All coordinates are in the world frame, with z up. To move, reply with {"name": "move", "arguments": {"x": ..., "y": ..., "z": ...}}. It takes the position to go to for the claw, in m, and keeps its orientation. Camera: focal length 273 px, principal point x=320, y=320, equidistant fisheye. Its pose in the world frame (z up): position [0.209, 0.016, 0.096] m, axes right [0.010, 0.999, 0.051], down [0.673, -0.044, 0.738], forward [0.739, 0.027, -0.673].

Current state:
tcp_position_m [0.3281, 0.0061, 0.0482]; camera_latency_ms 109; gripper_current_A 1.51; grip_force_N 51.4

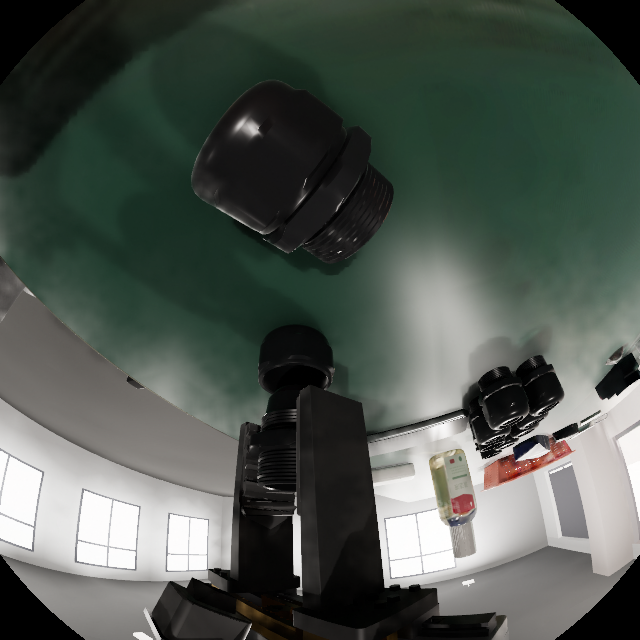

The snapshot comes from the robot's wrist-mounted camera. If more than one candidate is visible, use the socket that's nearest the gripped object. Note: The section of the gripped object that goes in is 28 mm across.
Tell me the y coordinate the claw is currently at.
0.0061
